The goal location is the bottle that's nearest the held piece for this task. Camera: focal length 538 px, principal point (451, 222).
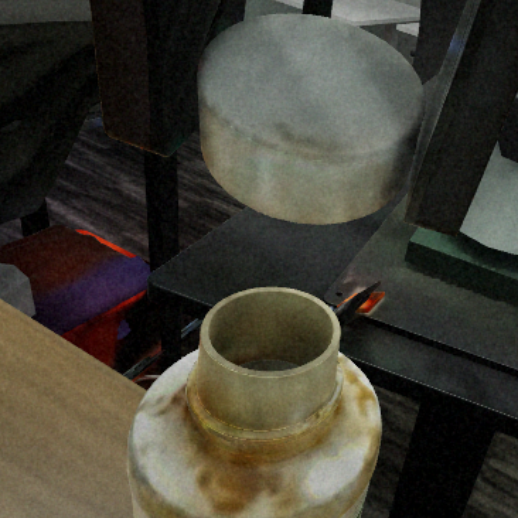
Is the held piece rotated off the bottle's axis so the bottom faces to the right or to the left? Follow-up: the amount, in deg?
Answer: 0°

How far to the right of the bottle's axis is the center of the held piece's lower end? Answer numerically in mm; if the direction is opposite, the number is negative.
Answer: +2.9

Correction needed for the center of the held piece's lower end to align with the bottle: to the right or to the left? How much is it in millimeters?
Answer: left, 2.9 mm

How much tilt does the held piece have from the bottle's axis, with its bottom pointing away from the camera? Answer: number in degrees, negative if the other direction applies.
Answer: +22

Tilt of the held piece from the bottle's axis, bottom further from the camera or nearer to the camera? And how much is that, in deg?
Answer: further, 22°

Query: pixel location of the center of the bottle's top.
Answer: (273, 326)

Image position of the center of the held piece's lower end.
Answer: (311, 144)

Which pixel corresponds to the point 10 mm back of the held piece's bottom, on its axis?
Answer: (318, 86)

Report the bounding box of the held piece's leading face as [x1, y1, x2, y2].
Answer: [201, 78, 410, 226]

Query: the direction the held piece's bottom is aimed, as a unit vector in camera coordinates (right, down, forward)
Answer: [-0.28, 0.60, 0.75]

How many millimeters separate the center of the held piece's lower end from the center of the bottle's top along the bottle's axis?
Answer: 32.0 mm

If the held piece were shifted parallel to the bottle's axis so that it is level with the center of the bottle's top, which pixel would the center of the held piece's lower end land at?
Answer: (292, 327)
